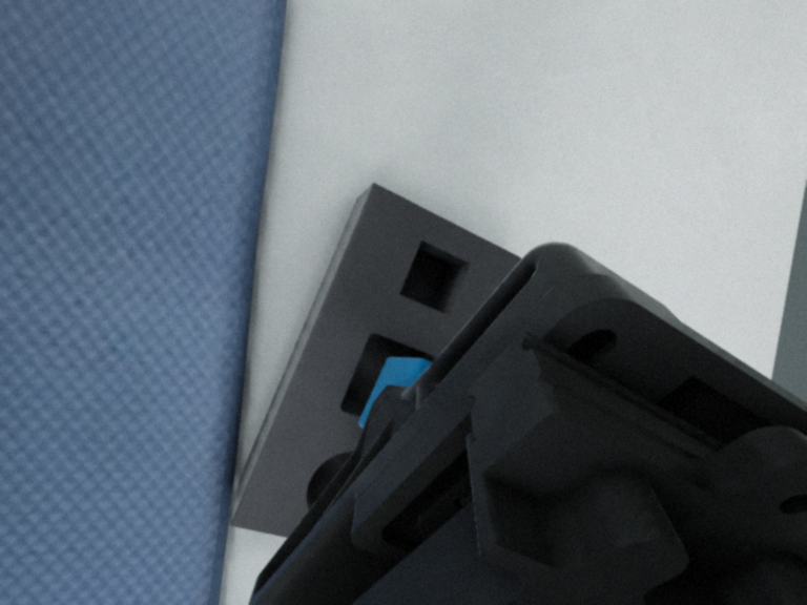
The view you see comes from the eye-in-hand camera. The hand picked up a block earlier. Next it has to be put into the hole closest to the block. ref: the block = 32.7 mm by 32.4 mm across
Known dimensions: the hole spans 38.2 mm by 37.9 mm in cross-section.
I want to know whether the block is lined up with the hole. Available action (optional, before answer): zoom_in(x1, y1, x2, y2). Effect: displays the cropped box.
zoom_in(280, 270, 480, 470)
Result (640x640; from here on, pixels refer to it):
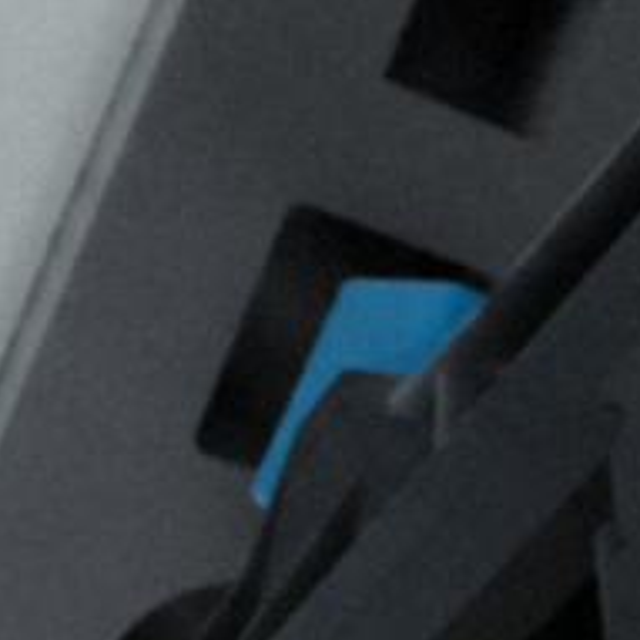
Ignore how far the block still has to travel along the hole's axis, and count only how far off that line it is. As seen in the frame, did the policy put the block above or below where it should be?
Below
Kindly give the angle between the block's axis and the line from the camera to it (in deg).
21
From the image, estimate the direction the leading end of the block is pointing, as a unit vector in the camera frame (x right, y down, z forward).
[-0.33, 0.13, 0.93]
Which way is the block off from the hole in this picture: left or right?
right
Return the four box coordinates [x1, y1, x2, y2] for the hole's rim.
[188, 197, 521, 525]
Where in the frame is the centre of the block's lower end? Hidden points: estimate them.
[400, 431]
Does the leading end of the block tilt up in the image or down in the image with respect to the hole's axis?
down
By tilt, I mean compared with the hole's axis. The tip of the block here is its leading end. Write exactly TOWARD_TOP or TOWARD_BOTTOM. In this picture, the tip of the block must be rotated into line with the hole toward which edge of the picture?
TOWARD_TOP
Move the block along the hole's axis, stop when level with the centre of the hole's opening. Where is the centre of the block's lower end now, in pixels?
[379, 408]
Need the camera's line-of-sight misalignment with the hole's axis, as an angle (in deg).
22
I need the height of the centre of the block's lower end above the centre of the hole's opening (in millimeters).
11
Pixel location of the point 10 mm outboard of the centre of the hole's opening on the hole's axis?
[379, 385]
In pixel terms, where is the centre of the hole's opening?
[360, 365]
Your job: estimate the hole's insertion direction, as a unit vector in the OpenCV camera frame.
[-0.29, -0.08, 0.95]
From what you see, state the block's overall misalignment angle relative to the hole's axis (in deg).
12
